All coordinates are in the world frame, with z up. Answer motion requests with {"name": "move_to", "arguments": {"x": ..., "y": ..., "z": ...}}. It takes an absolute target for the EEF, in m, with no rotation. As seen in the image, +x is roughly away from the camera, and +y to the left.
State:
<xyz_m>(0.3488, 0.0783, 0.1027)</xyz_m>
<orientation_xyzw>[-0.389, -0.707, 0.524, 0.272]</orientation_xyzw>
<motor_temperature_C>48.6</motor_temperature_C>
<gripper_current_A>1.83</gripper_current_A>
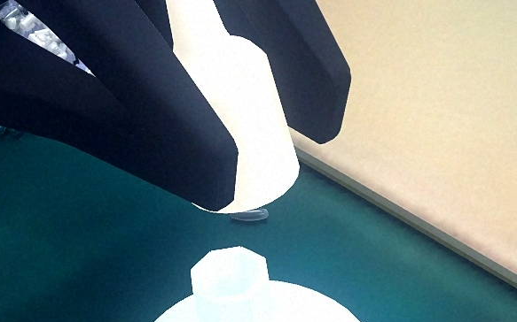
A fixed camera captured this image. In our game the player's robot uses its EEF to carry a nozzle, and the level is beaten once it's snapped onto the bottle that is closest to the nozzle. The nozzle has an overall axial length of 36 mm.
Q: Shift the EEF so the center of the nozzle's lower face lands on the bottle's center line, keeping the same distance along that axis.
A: {"name": "move_to", "arguments": {"x": 0.3499, "y": 0.0826, "z": 0.1027}}

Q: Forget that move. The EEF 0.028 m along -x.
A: {"name": "move_to", "arguments": {"x": 0.3208, "y": 0.0783, "z": 0.1027}}

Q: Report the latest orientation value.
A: [-0.389, -0.707, 0.524, 0.272]
